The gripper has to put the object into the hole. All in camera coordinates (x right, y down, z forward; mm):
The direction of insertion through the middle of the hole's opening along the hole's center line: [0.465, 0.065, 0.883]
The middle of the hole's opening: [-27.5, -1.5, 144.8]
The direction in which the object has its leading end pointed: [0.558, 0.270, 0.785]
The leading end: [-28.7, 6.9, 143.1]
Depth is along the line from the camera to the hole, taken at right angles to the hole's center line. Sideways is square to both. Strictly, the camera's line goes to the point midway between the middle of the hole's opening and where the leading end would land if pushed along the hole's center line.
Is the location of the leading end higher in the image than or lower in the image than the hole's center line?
Lower
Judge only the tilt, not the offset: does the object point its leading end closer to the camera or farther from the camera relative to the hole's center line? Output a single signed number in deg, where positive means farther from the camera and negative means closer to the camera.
-8
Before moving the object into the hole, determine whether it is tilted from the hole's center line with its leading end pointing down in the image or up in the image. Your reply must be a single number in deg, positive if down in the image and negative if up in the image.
12
